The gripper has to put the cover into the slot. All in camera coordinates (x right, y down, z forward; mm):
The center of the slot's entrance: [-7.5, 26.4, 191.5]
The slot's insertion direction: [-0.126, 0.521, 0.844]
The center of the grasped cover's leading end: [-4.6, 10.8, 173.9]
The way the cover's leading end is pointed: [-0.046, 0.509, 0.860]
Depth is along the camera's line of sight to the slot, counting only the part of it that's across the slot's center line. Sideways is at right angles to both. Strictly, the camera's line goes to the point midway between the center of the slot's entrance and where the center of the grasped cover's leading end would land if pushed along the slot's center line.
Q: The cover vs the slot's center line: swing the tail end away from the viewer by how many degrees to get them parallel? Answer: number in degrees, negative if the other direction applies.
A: 2
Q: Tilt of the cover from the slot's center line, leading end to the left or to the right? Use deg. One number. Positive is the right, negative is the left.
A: 4
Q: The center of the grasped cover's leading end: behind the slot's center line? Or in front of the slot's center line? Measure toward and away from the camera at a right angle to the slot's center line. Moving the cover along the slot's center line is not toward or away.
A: Behind
